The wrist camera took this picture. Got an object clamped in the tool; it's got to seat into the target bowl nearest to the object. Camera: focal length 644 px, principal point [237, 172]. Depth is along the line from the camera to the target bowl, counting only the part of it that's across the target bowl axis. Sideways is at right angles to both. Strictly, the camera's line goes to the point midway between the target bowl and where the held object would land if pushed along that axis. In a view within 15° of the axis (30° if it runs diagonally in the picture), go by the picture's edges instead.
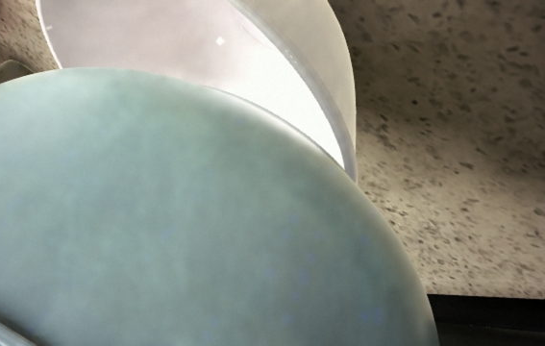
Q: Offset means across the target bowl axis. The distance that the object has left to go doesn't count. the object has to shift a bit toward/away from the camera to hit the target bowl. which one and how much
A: away, 16.2 mm

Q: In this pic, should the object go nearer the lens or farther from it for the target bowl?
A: Farther

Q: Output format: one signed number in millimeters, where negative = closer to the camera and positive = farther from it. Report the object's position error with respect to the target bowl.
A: -16.2

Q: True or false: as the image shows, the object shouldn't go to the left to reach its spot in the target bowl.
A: False

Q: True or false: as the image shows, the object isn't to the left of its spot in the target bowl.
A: True

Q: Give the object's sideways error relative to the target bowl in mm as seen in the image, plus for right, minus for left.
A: +29.6 mm

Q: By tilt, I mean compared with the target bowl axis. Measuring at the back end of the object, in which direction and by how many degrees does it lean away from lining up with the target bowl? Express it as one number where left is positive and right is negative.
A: -6°

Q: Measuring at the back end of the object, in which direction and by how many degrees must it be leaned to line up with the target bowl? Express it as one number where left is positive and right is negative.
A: +6°

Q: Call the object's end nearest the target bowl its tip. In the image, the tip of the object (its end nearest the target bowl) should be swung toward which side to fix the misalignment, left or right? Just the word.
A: right
